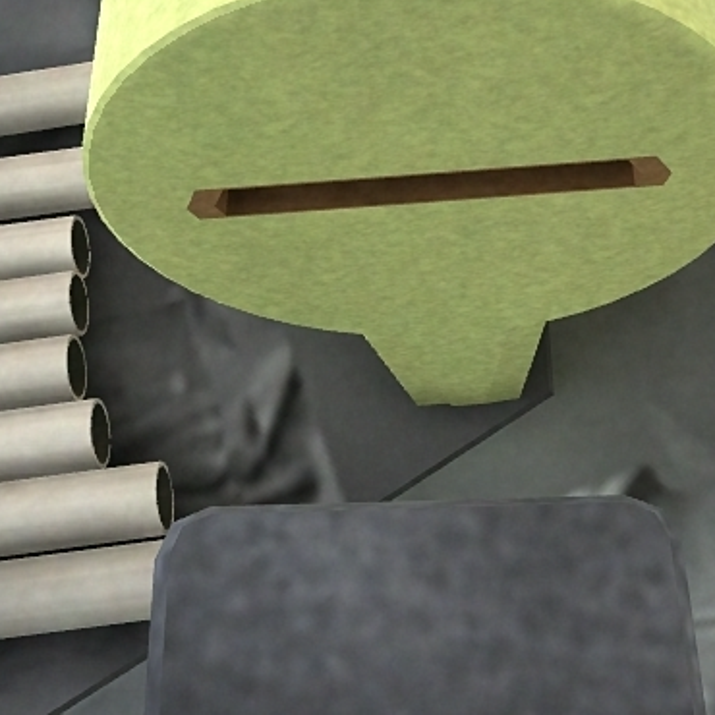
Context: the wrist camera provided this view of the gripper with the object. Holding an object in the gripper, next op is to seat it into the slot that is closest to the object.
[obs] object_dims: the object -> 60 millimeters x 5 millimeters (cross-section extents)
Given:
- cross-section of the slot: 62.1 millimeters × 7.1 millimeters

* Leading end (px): (419, 500)
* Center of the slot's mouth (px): (426, 188)
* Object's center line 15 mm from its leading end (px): (424, 632)
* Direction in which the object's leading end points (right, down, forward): [-0.04, -0.81, 0.58]
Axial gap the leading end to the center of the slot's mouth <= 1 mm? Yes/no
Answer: No
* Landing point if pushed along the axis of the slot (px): (411, 130)
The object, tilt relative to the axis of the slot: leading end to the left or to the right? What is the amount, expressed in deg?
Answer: 1° left
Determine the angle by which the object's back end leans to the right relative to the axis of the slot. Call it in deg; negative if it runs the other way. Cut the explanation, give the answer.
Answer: 1
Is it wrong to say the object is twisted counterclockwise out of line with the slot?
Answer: Yes
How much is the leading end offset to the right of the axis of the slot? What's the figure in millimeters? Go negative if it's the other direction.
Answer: -1.9
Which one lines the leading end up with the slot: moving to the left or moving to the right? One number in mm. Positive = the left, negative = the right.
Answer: -1.9
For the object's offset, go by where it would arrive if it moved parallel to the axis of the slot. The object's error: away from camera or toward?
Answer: Toward the camera.
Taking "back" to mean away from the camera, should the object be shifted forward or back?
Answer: back
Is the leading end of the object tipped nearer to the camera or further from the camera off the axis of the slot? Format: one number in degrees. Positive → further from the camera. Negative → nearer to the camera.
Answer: 0
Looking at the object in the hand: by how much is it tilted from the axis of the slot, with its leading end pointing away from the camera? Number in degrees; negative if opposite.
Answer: 0
